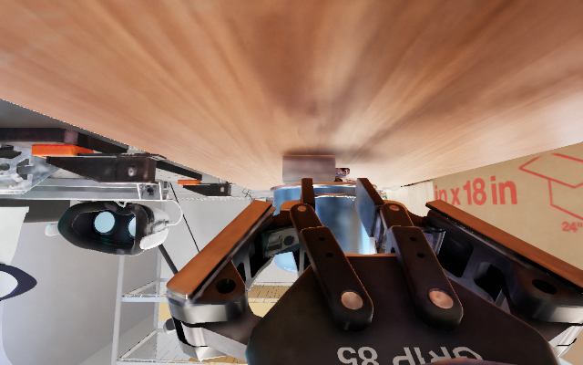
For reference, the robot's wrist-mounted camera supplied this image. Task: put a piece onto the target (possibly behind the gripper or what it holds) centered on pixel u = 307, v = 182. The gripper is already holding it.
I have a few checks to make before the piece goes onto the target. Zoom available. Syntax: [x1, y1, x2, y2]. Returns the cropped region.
[220, 130, 390, 300]
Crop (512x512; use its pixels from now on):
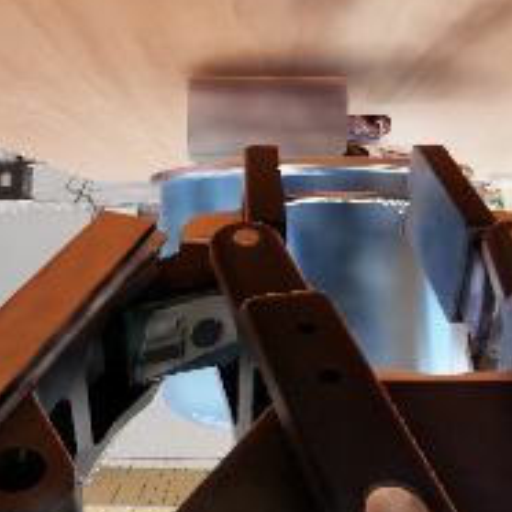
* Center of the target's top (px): (262, 159)
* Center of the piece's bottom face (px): (307, 175)
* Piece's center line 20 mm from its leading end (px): (308, 240)
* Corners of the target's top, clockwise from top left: (185, 154), (347, 154), (330, 164), (187, 164)
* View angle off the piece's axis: 84.7 deg
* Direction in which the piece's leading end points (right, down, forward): [-0.01, -0.99, 0.12]
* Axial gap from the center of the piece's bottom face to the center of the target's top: 5 mm
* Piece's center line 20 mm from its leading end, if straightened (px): (307, 240)
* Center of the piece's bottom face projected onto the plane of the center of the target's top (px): (307, 158)
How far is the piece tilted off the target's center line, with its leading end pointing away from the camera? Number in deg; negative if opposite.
0.5
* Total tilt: 0.9 deg
